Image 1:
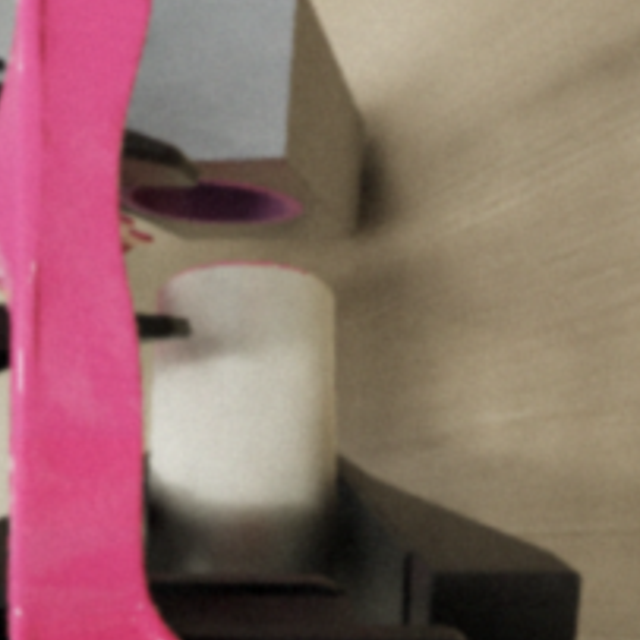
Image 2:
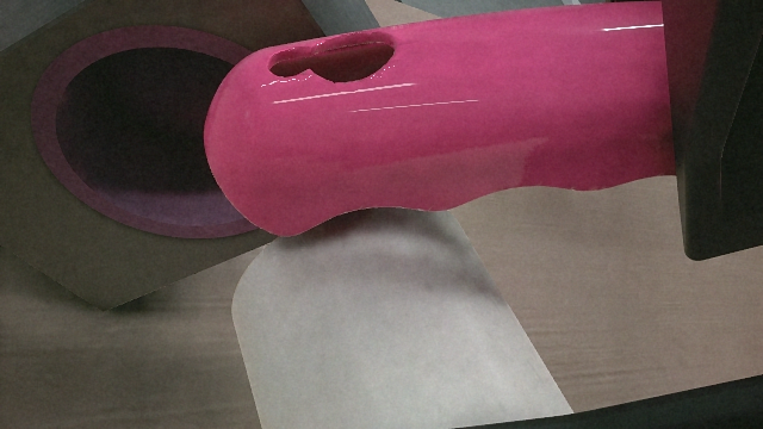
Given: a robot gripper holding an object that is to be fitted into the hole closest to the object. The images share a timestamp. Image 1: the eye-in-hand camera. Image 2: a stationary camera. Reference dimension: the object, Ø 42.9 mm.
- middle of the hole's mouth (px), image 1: [208, 204]
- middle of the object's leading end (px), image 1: [244, 296]
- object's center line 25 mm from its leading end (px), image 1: [243, 395]
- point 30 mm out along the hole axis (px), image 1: [202, 309]
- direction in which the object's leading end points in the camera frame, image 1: [0.02, -0.98, 0.20]
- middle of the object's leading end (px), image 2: [351, 279]
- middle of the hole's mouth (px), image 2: [181, 147]
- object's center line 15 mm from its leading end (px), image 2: [380, 348]
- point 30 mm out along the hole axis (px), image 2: [156, 268]
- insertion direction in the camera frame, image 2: [-0.06, -0.73, 0.68]
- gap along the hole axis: 28.4 mm
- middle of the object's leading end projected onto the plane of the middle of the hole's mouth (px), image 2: [346, 169]
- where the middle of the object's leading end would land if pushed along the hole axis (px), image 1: [252, 177]

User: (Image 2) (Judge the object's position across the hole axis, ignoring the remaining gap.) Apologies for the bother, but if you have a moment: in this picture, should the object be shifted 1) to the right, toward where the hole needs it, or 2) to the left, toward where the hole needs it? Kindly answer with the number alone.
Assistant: 2

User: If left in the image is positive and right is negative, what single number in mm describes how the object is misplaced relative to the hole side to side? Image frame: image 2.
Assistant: -32.9 mm

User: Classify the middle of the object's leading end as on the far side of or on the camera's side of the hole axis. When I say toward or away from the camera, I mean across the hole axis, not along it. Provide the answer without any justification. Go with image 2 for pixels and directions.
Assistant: far side

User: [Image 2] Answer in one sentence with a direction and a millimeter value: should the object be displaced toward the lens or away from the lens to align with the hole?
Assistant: It should be displaced 1.7 mm toward the lens.

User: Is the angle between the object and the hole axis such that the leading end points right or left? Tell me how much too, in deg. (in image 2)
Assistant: 17° left

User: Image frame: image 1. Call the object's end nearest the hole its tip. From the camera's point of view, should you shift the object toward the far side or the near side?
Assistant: The far side

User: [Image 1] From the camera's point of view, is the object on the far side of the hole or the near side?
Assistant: The near side
